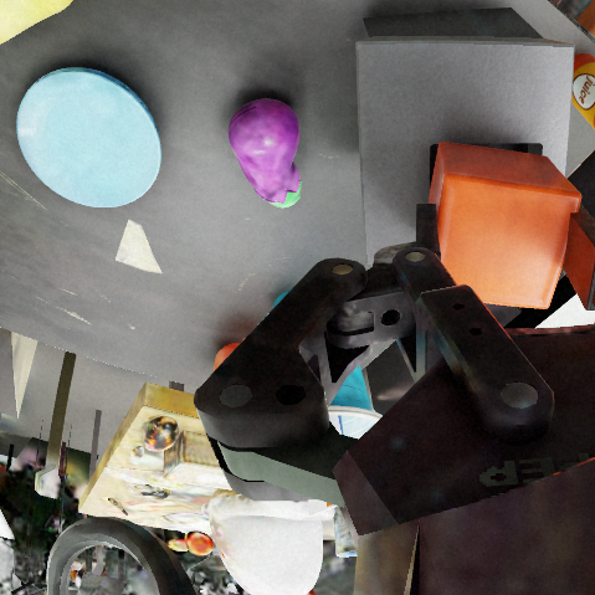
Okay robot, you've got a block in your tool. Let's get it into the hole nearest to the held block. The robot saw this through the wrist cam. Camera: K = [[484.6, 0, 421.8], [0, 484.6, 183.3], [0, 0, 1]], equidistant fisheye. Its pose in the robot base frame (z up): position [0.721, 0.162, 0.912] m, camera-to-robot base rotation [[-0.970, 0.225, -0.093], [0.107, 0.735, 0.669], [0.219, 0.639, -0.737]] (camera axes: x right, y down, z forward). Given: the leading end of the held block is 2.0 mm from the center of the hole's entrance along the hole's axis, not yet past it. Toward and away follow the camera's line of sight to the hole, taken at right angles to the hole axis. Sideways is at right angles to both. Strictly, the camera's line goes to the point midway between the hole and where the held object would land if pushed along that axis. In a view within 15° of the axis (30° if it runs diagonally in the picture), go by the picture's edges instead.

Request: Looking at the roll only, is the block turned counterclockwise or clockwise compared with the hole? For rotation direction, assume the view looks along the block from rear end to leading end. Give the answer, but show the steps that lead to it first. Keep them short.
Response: Across its leading end, its midline runs from [429, 191] to [536, 205]
Matched to the hole, that would run from [429, 199] to [537, 198]
So it's rolled about 9° clockwise
=> Clockwise
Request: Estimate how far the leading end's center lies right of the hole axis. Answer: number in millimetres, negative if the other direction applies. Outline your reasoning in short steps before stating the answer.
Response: Leading end at [484, 198], hole at [485, 196]
Gap along the axis ≈ 2.0 mm
Pushed straight in, it lands at [483, 197]
Its miss has a component of 1.6 px left
Scale that way ≈ 2.34 px/mm
Offset = 1.6 / 2.34 = 0.7 mm
=> -0.7
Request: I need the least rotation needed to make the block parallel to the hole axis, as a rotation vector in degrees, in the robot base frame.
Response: [1, 0, 0]
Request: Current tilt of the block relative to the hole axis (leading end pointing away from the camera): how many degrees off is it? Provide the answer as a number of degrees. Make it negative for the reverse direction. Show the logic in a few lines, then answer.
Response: Leading end at [484, 198]
30 mm back along its center line: [494, 229]
If it were straight, that would be at [494, 228]
The difference has a component of 1.1 px farther from the camera
At about 2.44 px/mm, that's 1.1 / 2.44 = 0.5 mm
Its rear end leans asin(0.5 / 30) = 1° that way, so its leading end points closer to the camera
=> -1
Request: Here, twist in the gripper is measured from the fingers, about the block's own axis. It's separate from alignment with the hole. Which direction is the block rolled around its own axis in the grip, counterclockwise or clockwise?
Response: Clockwise
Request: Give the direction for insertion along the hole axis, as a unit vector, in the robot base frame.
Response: [-0.16, 0.38, -0.91]
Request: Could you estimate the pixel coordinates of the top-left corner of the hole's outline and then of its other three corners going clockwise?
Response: [429, 143], [543, 143], [534, 243], [429, 245]
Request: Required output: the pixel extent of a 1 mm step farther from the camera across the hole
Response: 2.2
